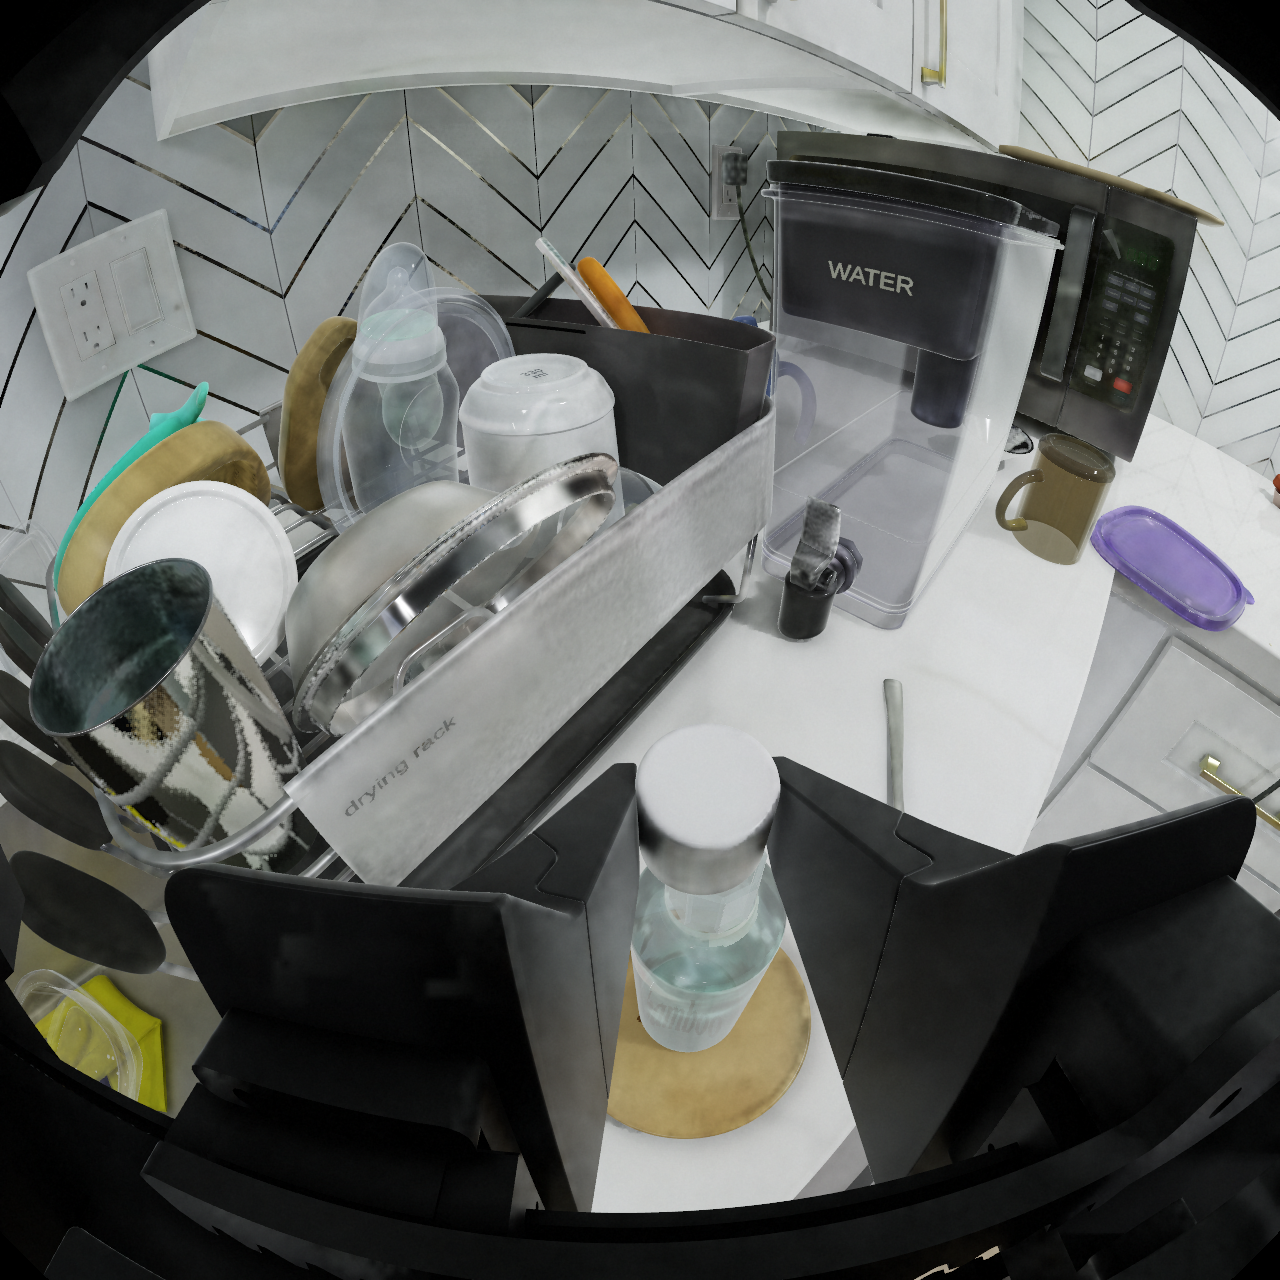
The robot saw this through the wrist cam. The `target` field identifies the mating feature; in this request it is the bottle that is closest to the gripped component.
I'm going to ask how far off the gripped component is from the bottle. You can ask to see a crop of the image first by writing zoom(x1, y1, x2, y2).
zoom(550, 740, 750, 940)
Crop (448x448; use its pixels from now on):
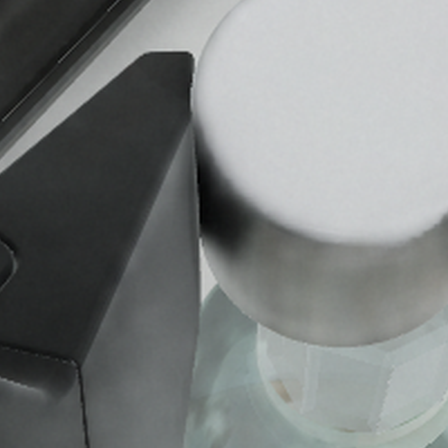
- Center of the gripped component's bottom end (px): [340, 217]
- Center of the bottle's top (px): [380, 268]
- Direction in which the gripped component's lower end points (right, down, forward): [0.04, 0.69, 0.73]
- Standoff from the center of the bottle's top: 3.5 mm
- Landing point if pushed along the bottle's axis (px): [338, 236]
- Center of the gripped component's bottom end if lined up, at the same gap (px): [383, 250]
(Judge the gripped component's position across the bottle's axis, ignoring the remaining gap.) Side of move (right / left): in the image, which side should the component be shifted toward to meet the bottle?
Right
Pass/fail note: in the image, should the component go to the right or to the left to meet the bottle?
To the right
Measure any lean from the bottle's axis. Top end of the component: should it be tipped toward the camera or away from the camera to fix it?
away
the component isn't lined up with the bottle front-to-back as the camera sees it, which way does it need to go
forward, toward the camera
